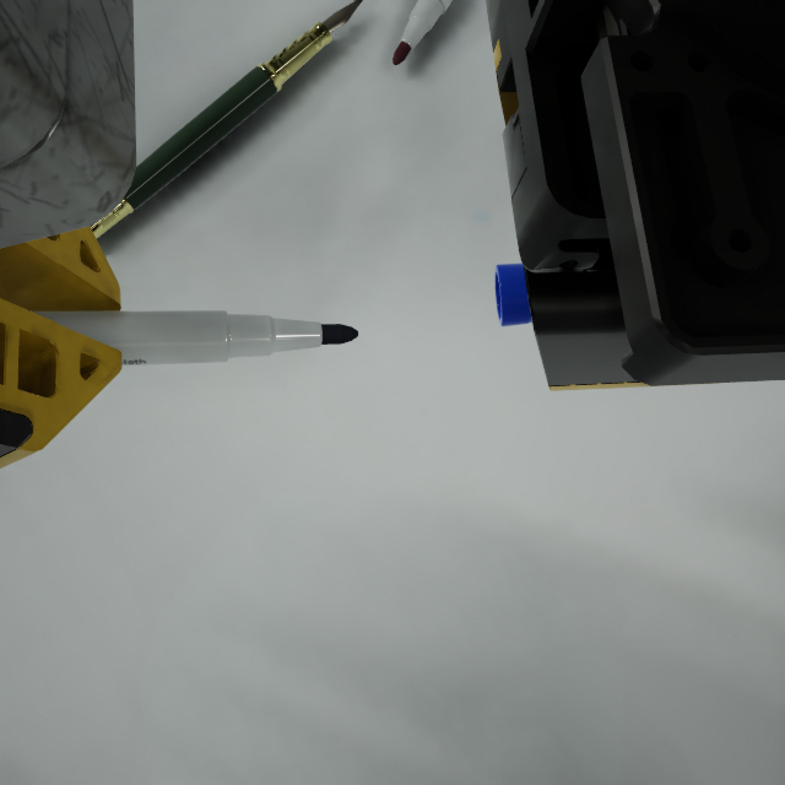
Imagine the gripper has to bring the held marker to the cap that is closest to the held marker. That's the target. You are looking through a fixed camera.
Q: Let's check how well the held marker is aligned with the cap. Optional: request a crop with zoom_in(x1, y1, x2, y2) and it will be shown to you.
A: zoom_in(220, 140, 620, 540)
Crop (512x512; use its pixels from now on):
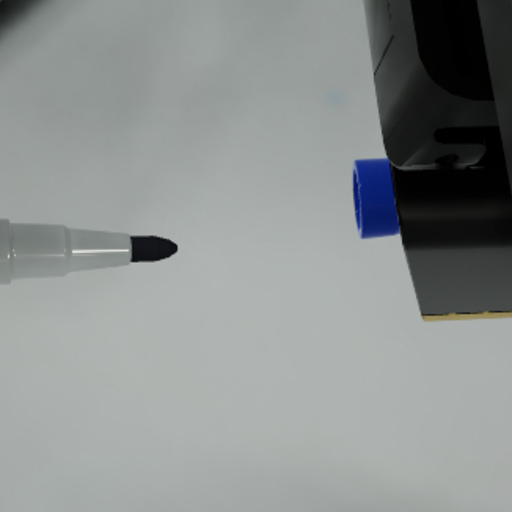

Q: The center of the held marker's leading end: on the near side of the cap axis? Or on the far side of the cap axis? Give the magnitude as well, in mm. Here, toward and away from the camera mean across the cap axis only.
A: Unclear from this view: somewhere between 7 mm to the near side and 7 mm to the far side. A closer look or another angle would help.

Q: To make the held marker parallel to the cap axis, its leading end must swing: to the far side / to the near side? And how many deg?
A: Near side, 15°

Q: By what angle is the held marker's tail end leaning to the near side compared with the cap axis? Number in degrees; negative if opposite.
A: 15

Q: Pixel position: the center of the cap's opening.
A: (356, 199)

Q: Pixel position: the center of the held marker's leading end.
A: (177, 248)

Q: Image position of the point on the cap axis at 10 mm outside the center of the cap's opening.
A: (299, 205)

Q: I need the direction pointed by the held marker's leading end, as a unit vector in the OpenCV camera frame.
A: [0.97, -0.04, 0.22]

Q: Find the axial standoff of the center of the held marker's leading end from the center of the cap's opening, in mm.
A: 32 mm

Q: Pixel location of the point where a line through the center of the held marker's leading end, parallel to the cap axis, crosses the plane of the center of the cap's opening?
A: (359, 231)

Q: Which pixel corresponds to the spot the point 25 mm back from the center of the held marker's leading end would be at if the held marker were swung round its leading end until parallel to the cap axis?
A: (37, 261)
